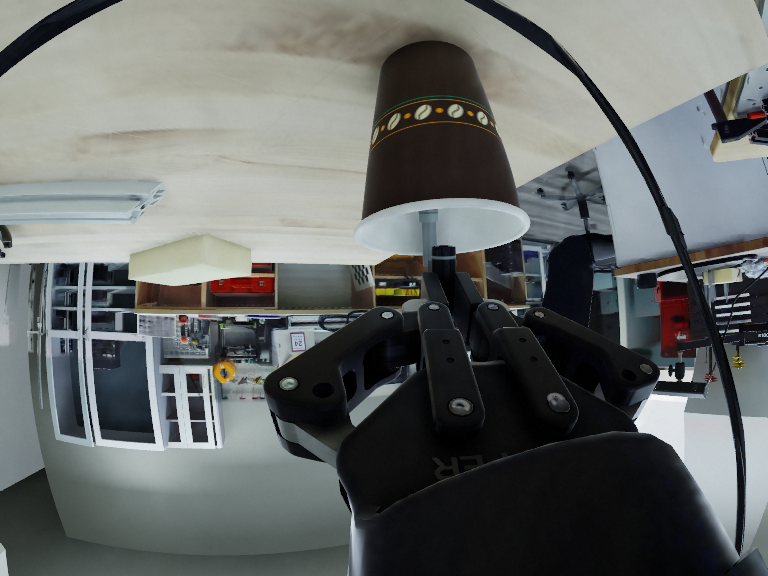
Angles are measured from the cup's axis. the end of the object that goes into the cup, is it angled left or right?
right
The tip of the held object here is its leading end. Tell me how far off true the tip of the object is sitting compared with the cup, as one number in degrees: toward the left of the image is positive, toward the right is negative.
-3°
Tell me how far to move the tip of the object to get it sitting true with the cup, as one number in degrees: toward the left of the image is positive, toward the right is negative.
3°
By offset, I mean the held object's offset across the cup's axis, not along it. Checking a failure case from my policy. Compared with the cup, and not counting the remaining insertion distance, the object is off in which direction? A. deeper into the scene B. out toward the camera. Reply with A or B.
A
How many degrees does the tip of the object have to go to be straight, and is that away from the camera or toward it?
18°, away from the camera
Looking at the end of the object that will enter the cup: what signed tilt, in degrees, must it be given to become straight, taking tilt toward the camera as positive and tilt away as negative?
-18°
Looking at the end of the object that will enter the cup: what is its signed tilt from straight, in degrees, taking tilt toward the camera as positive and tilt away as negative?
18°
